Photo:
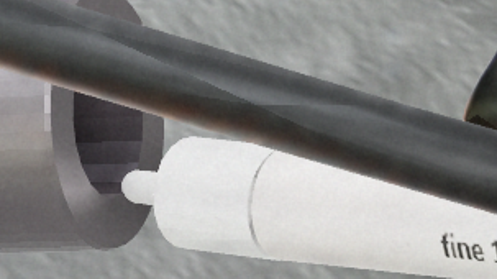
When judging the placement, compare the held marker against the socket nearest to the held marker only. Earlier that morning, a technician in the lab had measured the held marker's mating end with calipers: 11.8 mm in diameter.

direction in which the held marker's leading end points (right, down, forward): [-0.75, -0.04, 0.66]
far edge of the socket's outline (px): [142, 117]
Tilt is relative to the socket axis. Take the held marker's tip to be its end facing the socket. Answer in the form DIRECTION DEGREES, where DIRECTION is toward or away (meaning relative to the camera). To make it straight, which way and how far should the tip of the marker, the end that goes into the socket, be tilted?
toward 14.0
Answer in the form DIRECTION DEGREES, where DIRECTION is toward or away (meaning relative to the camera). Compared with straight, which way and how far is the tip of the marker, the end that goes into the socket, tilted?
away 14.0
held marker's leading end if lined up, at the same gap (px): [122, 117]
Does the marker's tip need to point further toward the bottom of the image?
Yes
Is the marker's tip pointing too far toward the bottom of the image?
No
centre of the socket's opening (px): [108, 117]
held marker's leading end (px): [125, 184]
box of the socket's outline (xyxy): [73, 37, 142, 198]
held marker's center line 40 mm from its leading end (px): [427, 221]
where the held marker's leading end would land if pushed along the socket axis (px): [111, 185]
